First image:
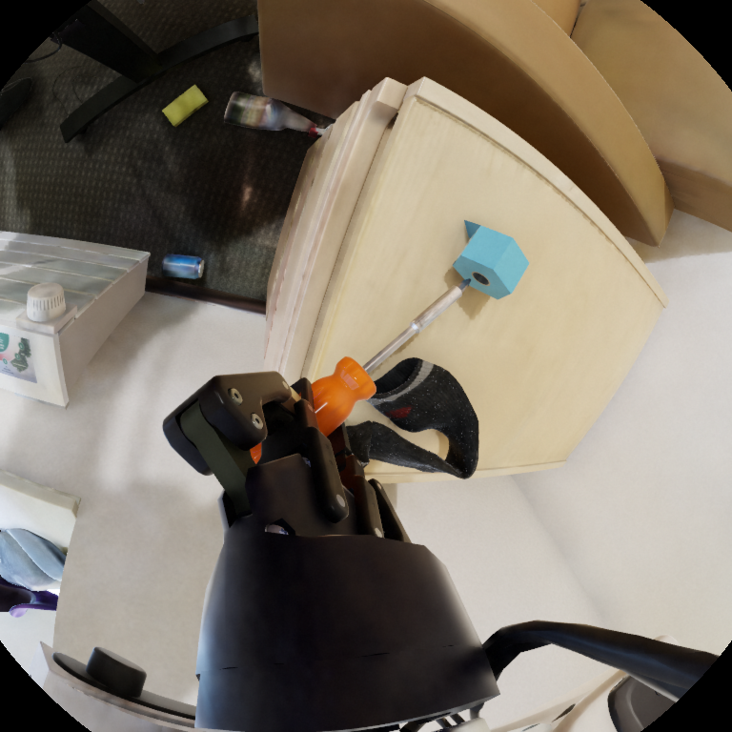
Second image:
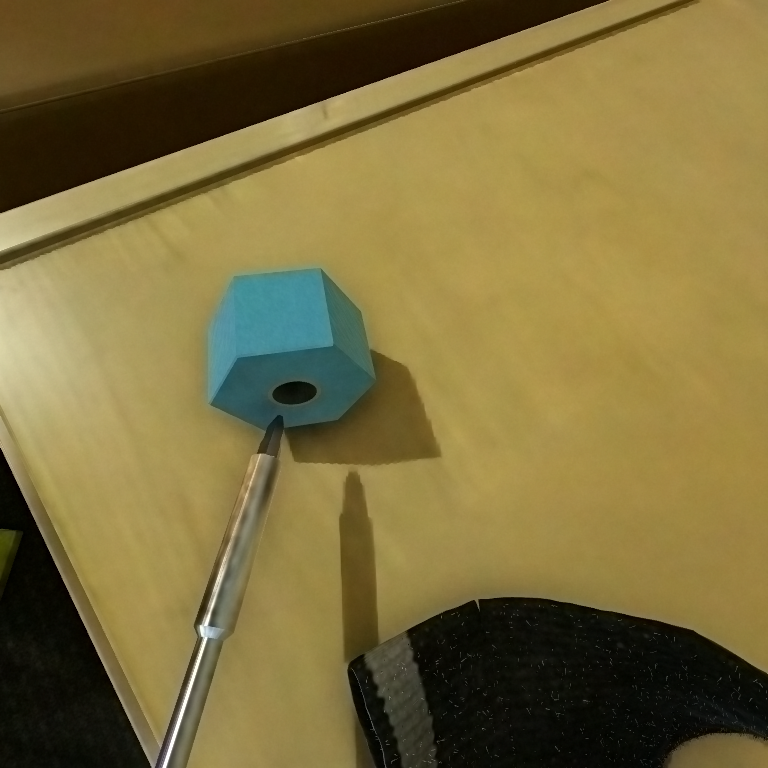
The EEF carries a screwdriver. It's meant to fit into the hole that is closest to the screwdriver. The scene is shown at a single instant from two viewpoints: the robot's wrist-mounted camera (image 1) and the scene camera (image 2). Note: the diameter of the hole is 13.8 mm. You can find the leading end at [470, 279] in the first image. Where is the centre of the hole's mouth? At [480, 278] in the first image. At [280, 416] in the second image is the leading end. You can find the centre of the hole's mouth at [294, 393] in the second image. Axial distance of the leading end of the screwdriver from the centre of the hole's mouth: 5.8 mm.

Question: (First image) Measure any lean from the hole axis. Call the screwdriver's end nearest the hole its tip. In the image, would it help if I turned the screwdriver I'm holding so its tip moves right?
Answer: No

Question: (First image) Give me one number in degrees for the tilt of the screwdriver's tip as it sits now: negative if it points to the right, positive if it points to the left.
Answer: -12°

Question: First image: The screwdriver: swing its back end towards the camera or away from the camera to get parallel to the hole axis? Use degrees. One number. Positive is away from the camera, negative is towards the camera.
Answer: 15

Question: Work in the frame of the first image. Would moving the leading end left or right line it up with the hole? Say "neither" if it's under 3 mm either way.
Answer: right
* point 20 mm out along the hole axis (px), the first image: [467, 299]
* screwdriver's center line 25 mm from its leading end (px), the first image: [448, 298]
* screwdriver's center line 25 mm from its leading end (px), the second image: [257, 491]
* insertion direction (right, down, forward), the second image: [-0.19, -0.84, 0.51]
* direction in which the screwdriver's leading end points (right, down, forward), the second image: [0.13, -0.79, 0.59]
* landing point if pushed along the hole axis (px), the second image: [278, 400]
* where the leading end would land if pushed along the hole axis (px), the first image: [474, 273]

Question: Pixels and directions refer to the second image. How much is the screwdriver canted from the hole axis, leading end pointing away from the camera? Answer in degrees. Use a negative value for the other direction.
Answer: 3

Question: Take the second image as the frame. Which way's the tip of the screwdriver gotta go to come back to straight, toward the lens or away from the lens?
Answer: Toward
